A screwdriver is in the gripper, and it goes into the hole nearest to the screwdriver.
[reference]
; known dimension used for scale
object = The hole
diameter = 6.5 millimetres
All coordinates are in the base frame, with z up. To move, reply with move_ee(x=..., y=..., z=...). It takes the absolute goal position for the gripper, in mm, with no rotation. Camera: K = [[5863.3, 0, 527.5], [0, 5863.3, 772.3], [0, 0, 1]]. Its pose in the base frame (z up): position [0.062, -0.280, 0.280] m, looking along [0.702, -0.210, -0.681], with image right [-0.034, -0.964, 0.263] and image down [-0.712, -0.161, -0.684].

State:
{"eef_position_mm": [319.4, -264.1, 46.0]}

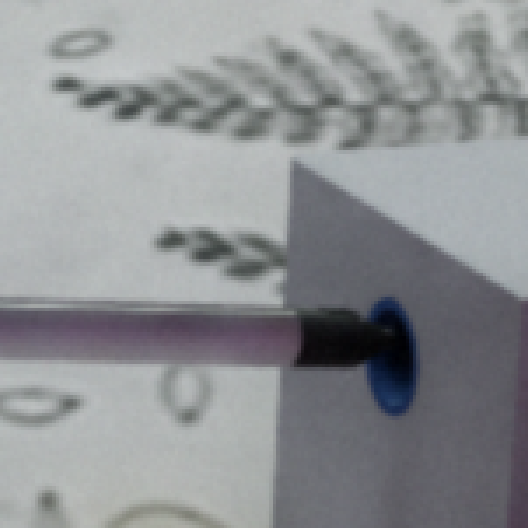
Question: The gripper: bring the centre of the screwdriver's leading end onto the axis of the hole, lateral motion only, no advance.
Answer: move_ee(x=321.8, y=-263.1, z=41.8)
